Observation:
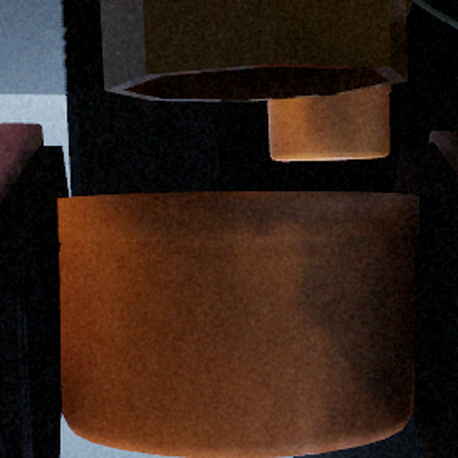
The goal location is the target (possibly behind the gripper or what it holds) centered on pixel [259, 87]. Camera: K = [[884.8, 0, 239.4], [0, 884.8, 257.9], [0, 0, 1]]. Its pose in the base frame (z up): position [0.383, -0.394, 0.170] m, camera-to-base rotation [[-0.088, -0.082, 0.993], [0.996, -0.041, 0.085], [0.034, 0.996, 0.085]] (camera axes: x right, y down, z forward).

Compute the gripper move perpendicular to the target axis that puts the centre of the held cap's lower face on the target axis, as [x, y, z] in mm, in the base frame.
[-0.5, 2.3, 0.0]

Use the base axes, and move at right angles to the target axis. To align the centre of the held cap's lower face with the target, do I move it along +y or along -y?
+y

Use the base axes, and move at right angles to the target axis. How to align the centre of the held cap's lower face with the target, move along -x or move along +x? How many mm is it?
0 mm

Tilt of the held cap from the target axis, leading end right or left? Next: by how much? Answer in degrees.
Right, 1°

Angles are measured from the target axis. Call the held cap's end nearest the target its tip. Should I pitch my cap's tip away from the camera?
No.

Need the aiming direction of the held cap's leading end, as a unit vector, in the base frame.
[0.05, 0.03, -1.00]
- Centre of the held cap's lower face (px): (235, 199)
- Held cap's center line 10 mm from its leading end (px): (236, 315)
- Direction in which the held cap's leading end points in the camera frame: [-0.01, -1.00, -0.03]
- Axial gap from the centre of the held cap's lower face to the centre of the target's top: 9 mm
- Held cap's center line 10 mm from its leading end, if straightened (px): (239, 314)
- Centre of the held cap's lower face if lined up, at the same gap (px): (262, 199)
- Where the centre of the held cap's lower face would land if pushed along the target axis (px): (231, 88)
